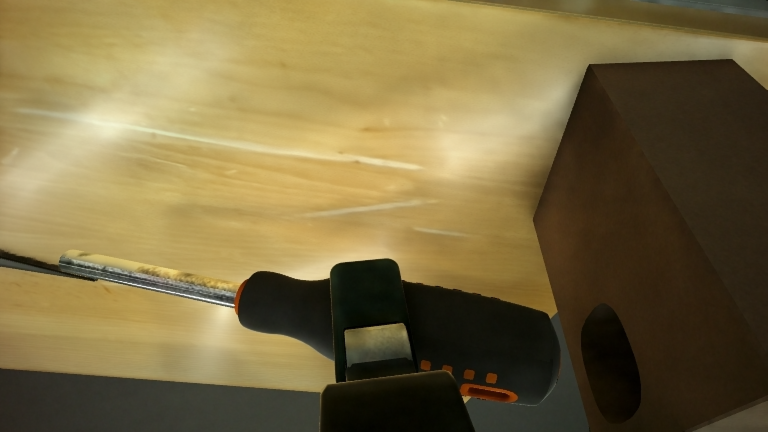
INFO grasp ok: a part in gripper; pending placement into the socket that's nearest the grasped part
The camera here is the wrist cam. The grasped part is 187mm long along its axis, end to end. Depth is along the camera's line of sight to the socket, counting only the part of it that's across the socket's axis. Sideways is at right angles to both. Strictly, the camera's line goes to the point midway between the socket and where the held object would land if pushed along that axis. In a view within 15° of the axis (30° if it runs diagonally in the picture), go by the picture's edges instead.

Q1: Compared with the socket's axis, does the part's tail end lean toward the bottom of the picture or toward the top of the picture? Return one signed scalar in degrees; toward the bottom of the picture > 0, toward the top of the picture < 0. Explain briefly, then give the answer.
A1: Leading end at (557, 362)
50 mm back along its center line: (402, 330)
If it were straight, that would be at (399, 358)
The difference has a component of 29.0 px toward the top of the picture
At about 3.17 px/mm, that's 29.0 / 3.17 = 9.1 mm
Its tail end leans asin(9.1 / 50) = 10° that way, so its leading end points toward the bottom of the picture
Final answer: -10

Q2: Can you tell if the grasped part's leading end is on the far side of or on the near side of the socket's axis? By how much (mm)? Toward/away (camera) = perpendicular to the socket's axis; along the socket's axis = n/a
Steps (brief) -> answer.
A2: Leading end at (557, 362), socket at (606, 362)
Gap along the axis ≈ 16.7 mm
Pushed straight in, it lands at (612, 363)
Its miss has a component of 6.2 px to the near side
Scale that way ≈ 1.51 px/mm
Offset = 6.2 / 1.51 = 4.1 mm
Final answer: near side, 4.1 mm

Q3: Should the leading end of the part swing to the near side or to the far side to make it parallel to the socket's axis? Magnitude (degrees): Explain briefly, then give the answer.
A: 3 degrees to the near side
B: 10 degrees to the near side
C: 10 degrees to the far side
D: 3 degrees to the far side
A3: If it were straight, the part would be seen about 71° from end-on
It's seen about 74° from end-on
Its tail end leans 74 - 71 = 3° to the far side, so its leading end points to the near side
Final answer: D
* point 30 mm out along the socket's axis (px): (511, 360)
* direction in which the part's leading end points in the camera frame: [0.97, 0.15, -0.18]
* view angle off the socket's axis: 66 degrees
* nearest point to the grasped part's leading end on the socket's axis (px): (553, 361)
